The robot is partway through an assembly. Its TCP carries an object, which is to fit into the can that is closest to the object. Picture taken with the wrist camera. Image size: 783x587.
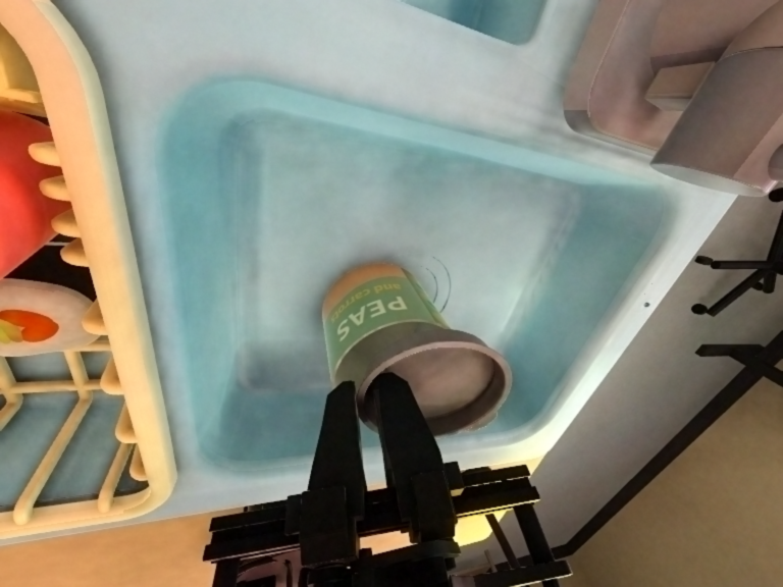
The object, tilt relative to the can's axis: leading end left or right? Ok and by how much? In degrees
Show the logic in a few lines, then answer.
Leading end at (429, 378)
10 mm back along its center line: (434, 397)
If it were straight, that would be at (437, 396)
The difference has a component of 3.5 px left
At about 2.37 px/mm, that's 3.5 / 2.37 = 1.5 mm
Its rear end leans asin(1.5 / 10) = 9° that way, so its leading end points right
Answer: right, 9°
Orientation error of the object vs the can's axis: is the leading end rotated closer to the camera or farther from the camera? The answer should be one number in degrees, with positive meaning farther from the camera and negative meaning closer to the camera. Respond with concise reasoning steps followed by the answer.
If it were straight, the object would be seen about 52° from end-on
It's seen about 53° from end-on
Its rear end leans 53 - 52 = 1° farther from the camera, so its leading end points closer to the camera
Answer: -1
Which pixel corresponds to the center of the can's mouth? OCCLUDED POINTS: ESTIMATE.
(400, 374)
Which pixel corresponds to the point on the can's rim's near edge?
(378, 329)
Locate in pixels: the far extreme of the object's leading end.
(443, 413)
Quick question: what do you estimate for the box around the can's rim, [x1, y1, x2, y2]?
[334, 321, 459, 418]
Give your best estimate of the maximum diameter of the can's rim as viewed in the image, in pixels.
132 px
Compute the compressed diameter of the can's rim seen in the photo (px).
88 px
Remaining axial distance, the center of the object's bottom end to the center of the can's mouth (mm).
7.8 mm
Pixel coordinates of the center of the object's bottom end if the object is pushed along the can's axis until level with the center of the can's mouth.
(423, 366)
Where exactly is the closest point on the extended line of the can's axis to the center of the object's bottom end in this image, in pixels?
(405, 387)
